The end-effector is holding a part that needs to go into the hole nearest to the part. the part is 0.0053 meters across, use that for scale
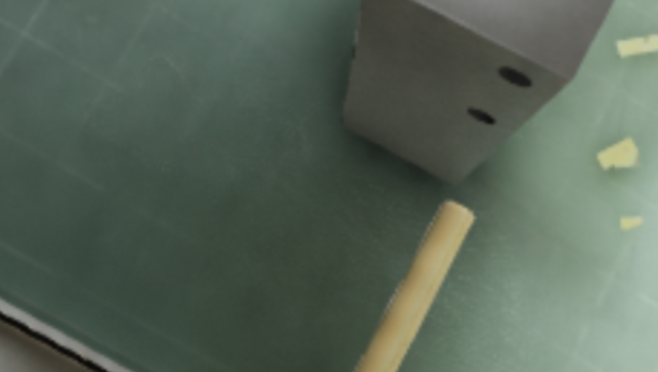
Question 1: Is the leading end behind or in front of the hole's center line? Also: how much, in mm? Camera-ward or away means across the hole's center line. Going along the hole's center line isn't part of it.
In front, 8.4 mm
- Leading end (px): (459, 207)
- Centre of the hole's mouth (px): (514, 77)
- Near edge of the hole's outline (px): (517, 70)
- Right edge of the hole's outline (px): (531, 85)
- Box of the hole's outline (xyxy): [497, 67, 531, 87]
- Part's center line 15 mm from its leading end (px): (414, 294)
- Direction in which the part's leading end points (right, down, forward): [0.48, -0.86, 0.17]
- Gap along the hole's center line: 26.0 mm
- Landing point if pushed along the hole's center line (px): (535, 64)
